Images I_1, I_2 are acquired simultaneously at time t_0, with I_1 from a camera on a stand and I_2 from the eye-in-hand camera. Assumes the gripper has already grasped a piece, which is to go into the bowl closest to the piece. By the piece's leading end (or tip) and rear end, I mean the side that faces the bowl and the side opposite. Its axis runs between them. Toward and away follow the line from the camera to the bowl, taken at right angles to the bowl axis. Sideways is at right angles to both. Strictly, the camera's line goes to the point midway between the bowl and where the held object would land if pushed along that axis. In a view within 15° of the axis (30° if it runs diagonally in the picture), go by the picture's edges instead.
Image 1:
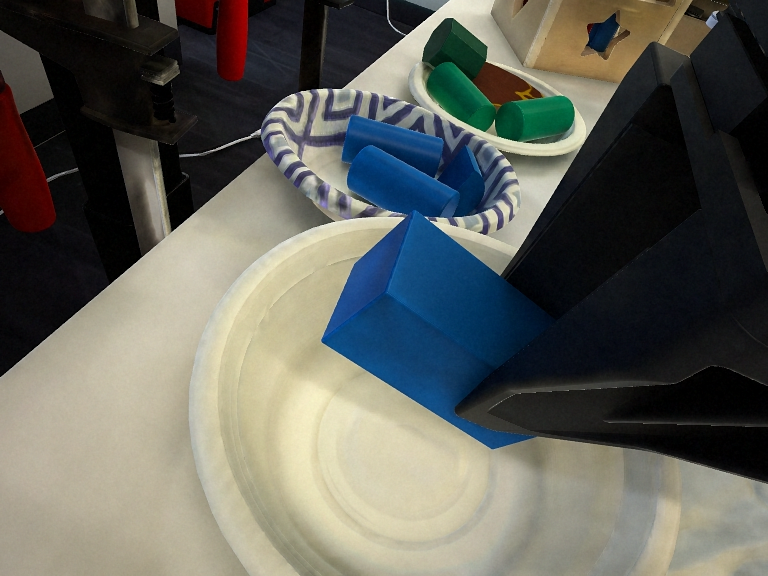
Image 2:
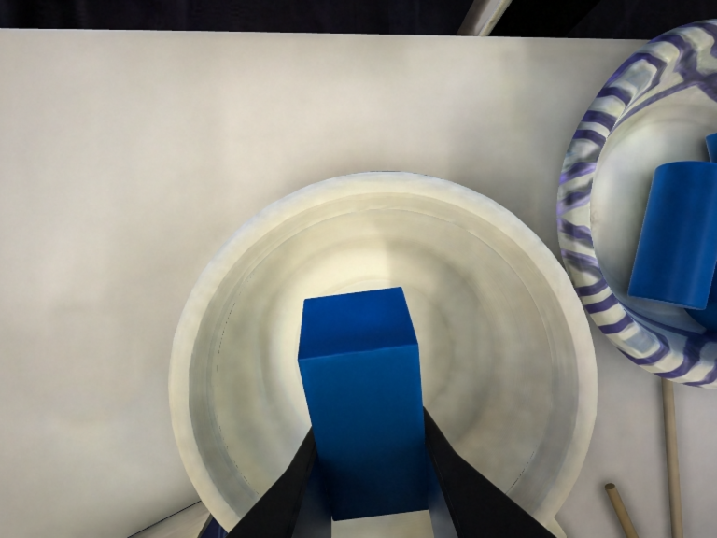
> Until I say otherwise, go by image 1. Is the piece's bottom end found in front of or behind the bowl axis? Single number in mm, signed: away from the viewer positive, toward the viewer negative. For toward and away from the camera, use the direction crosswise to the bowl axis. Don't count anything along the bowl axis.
-9.1

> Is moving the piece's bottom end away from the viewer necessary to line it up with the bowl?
Yes

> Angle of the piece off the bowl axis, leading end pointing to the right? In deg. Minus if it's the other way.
-23.6

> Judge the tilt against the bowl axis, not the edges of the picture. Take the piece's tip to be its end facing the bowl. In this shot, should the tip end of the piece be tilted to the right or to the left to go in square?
It should be tilted to the right.
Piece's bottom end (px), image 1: [422, 356]
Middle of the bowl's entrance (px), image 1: [447, 378]
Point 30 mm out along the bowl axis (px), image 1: [481, 324]
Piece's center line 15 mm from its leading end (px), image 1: [457, 337]
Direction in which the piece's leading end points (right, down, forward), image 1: [-0.57, 0.44, 0.70]
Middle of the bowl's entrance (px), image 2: [384, 390]
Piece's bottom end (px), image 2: [364, 372]
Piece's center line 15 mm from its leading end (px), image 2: [367, 405]
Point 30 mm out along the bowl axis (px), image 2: [392, 422]
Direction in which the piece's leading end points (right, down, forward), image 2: [-0.05, -0.44, 0.90]
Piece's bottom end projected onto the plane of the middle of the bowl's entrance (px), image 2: [362, 360]
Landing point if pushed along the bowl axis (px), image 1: [409, 383]
